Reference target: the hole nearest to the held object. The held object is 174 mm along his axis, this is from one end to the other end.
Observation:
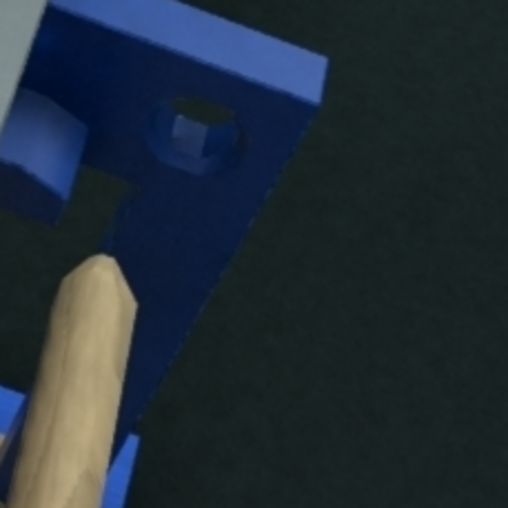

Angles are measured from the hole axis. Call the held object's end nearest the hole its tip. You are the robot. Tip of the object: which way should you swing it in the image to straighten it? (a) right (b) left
a
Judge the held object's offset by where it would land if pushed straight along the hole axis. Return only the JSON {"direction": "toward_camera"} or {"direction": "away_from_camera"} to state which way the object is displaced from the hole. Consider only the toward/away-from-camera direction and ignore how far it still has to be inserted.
{"direction": "toward_camera"}
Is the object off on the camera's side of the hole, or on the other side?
the camera's side
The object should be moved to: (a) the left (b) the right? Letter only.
b
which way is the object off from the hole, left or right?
left
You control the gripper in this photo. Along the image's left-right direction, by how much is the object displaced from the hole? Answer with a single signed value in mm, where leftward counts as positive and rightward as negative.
+6.1 mm
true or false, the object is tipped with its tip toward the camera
false
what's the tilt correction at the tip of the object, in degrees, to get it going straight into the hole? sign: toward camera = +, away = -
+12°
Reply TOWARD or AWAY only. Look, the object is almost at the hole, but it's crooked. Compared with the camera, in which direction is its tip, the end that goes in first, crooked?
AWAY
